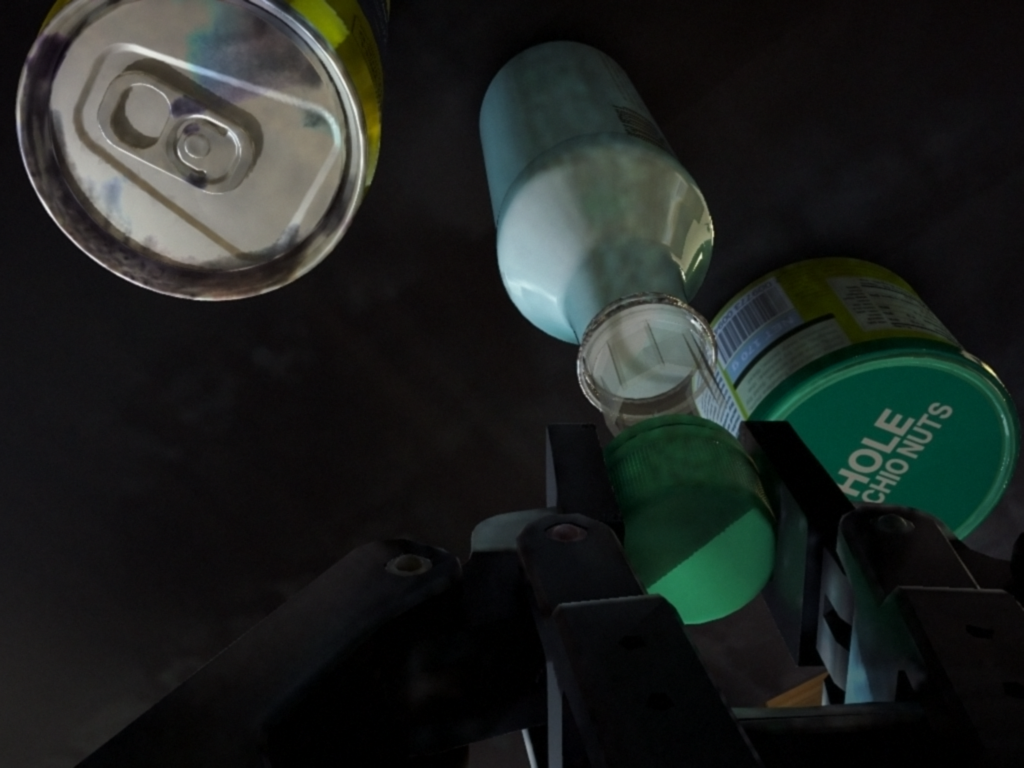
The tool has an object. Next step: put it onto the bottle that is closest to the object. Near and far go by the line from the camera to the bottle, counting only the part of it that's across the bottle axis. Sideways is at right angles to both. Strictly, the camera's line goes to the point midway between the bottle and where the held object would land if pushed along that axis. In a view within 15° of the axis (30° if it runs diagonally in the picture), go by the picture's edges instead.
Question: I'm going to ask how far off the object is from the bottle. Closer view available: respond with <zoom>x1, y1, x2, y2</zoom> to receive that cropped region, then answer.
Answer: <zoom>450, 260, 780, 590</zoom>
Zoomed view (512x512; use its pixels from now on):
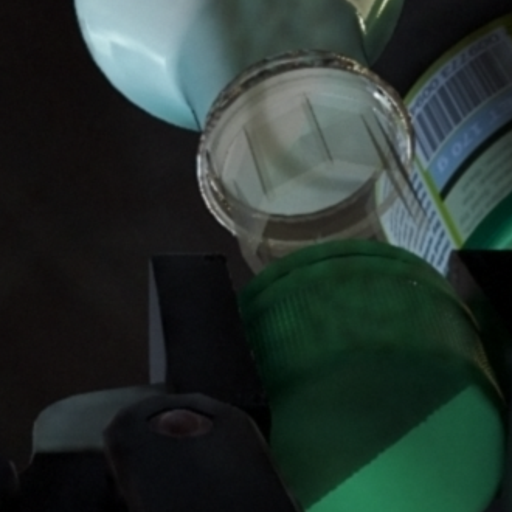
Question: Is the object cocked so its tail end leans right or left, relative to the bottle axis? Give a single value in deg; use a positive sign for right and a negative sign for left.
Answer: -1
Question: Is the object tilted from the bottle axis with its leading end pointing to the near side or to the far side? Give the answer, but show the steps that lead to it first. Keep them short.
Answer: Leading end at (342, 347)
10 mm back along its center line: (359, 404)
If it were straight, that would be at (364, 411)
The difference has a component of 8.3 px to the near side
At about 8.11 px/mm, that's 8.3 / 8.11 = 1.0 mm
Its tail end leans asin(1.0 / 10) = 6° that way, so its leading end points to the far side
=> Far side
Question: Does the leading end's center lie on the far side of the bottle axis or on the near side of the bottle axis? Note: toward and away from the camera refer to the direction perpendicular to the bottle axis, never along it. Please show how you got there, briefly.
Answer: Leading end at (342, 347), bottle at (336, 239)
Gap along the axis ≈ 20.6 mm
Pushed straight on, it lands at (303, 234)
Its miss has a component of 15.6 px to the near side
Scale that way ≈ 7.44 px/mm
Offset = 15.6 / 7.44 = 2.1 mm
=> Near side
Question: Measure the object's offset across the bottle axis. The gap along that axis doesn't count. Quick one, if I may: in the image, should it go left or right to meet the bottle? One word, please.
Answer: right
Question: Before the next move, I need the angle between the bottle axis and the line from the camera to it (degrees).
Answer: 36
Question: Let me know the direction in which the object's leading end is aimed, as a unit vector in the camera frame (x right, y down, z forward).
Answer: [-0.03, -0.45, 0.89]
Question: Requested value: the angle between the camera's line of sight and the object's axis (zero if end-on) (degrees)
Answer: 33
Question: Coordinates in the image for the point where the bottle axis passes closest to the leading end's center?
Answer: (378, 353)
